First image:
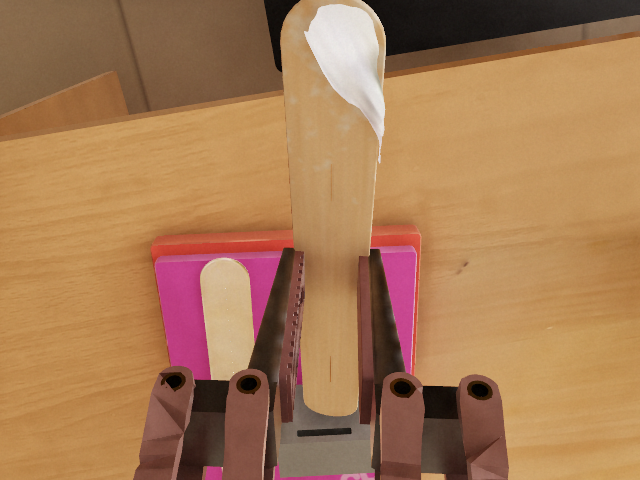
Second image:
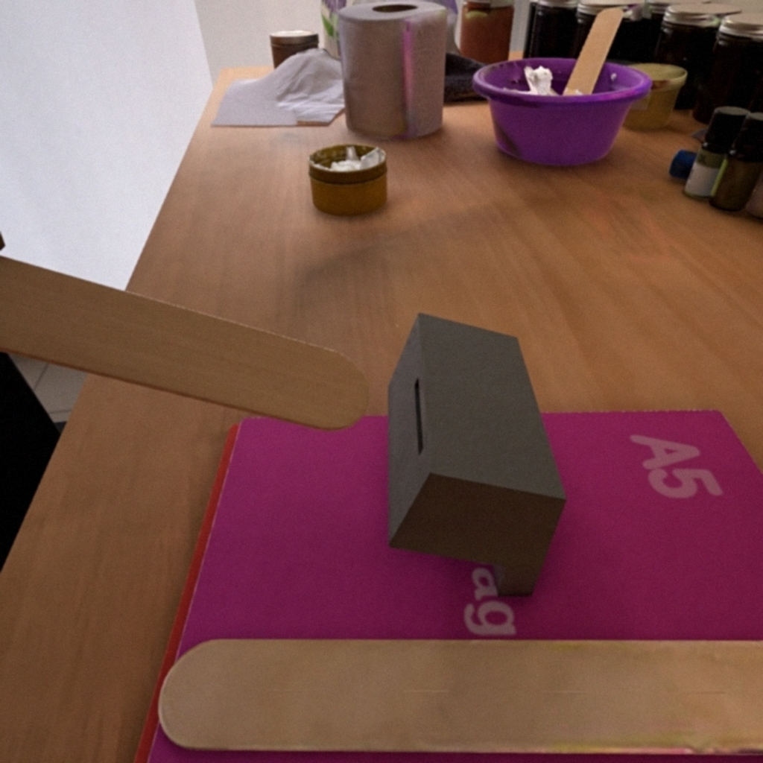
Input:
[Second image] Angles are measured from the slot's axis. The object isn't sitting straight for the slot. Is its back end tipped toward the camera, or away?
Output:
Toward

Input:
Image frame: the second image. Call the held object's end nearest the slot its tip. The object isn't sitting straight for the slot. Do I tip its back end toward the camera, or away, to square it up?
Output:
Away

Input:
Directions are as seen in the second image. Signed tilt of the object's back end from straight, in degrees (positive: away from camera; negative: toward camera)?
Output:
-3°

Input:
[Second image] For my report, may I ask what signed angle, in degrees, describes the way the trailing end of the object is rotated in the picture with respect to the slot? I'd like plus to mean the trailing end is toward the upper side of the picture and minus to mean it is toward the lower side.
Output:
+3°

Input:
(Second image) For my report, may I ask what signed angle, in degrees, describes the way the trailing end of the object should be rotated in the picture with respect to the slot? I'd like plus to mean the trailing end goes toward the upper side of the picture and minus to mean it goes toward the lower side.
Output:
-3°

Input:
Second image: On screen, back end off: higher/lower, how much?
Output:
Higher, 3°

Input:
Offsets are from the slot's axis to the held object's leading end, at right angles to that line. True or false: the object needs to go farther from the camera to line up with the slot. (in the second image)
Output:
False

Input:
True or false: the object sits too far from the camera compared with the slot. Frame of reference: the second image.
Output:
True

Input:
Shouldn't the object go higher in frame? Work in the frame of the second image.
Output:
No

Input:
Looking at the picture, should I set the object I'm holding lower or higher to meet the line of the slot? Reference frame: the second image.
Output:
lower
